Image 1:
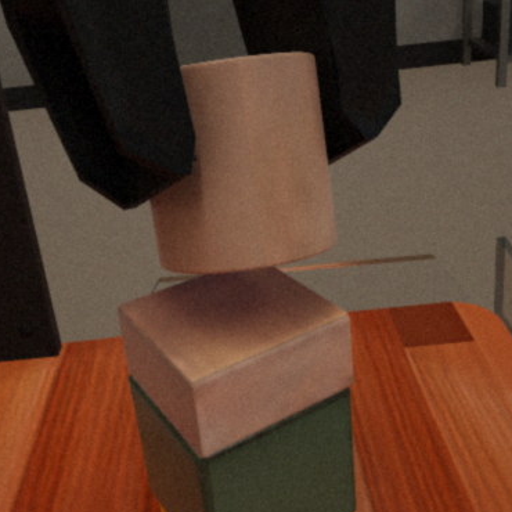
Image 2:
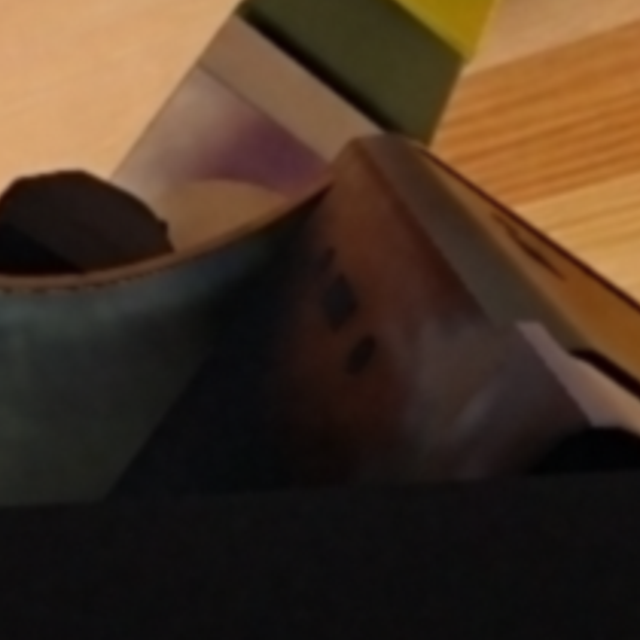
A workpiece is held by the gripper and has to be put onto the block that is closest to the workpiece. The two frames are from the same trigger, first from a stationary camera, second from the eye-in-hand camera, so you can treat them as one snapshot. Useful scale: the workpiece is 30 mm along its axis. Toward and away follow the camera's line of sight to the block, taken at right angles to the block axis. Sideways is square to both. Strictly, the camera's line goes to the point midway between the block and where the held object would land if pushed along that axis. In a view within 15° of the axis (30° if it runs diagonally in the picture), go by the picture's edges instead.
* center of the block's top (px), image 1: (228, 308)
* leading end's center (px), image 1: (248, 253)
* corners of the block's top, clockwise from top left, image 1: (113, 303), (256, 252), (353, 313), (190, 383)
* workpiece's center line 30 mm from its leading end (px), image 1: (222, 67)
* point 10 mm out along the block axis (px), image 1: (221, 255)
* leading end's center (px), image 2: (222, 295)
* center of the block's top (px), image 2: (233, 220)
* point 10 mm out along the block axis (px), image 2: (208, 264)
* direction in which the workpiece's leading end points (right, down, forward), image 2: [0.01, -0.47, 0.88]
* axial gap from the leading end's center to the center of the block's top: 10 mm
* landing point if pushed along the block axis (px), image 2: (246, 251)
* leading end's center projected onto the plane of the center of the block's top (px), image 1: (253, 306)

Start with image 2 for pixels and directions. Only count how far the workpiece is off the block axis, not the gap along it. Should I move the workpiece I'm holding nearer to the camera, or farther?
I should move it nearer.

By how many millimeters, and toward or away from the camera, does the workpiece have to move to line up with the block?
3 mm toward the camera.

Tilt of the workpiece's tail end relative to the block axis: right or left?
right

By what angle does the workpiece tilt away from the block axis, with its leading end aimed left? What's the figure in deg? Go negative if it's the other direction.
8

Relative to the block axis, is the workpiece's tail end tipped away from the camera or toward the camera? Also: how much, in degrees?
toward, 14°

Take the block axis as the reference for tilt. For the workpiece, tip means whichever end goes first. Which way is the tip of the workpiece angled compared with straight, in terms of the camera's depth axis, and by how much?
Away from the camera, 14°

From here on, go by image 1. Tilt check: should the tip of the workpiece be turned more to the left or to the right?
left

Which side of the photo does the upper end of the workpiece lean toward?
The left.

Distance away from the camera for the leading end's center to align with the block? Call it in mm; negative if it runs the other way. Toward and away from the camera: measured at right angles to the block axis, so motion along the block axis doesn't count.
0
